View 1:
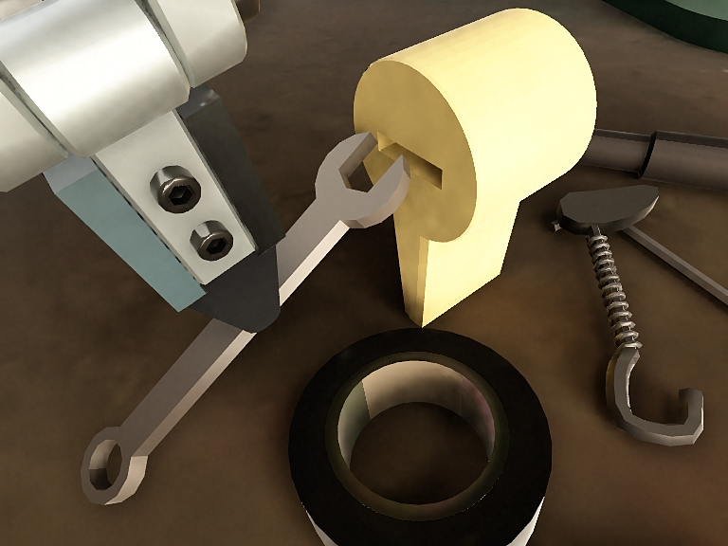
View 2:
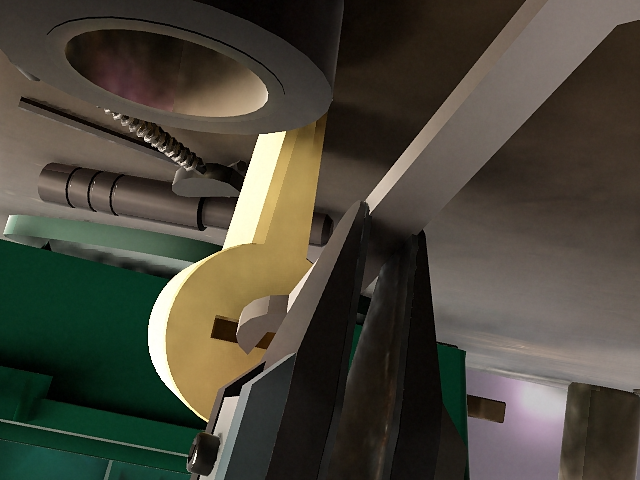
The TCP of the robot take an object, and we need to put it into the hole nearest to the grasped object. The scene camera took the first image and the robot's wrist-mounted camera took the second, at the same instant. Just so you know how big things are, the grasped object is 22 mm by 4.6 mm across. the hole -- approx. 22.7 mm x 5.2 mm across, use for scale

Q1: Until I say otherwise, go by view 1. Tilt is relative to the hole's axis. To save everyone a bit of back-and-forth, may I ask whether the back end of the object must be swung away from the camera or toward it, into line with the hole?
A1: Toward
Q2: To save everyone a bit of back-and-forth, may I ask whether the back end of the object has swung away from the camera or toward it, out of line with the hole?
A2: Away
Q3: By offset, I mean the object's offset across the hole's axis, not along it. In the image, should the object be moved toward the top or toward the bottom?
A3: Bottom
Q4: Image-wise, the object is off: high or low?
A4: High
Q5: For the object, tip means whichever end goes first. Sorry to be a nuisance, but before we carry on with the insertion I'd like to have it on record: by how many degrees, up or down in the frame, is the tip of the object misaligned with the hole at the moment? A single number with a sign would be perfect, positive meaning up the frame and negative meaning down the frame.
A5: +22°
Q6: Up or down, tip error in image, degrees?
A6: Up 22°
